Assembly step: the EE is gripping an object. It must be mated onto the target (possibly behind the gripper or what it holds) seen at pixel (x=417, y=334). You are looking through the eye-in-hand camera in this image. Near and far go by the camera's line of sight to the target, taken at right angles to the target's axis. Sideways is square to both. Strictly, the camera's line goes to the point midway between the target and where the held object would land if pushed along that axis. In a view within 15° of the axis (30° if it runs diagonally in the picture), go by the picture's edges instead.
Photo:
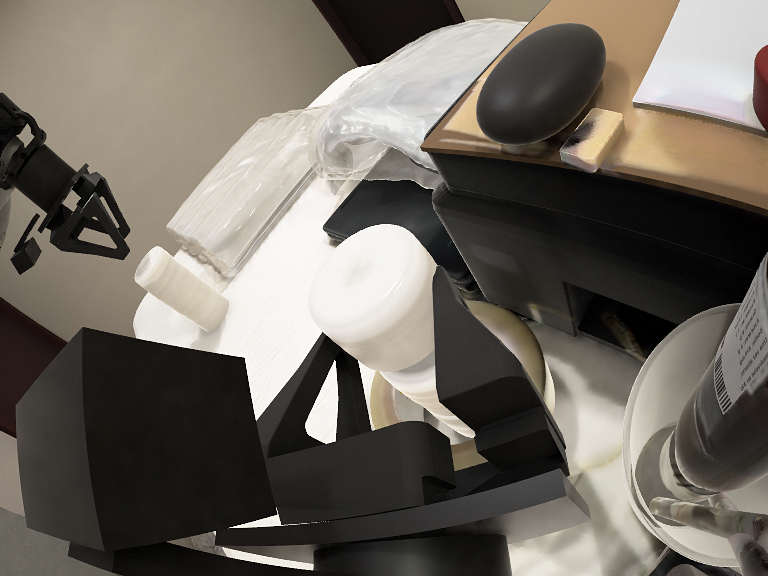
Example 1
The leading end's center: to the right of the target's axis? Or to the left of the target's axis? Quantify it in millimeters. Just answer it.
0 mm
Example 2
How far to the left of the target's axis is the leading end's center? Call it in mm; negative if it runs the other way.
0
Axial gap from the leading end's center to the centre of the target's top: 18 mm
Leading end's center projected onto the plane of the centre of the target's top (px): (417, 334)
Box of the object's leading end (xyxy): [351, 268, 456, 371]
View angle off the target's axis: 38 degrees
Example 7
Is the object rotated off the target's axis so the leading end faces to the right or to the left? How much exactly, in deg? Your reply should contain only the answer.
Right, 1 degree
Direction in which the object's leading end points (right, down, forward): [0.53, 0.56, 0.64]
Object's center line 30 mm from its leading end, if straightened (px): (365, 279)
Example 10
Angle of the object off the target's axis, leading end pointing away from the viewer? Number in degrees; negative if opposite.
-4
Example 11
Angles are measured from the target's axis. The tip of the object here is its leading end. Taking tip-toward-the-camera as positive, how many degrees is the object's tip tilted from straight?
4 degrees
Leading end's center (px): (400, 316)
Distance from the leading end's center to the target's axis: 0 mm
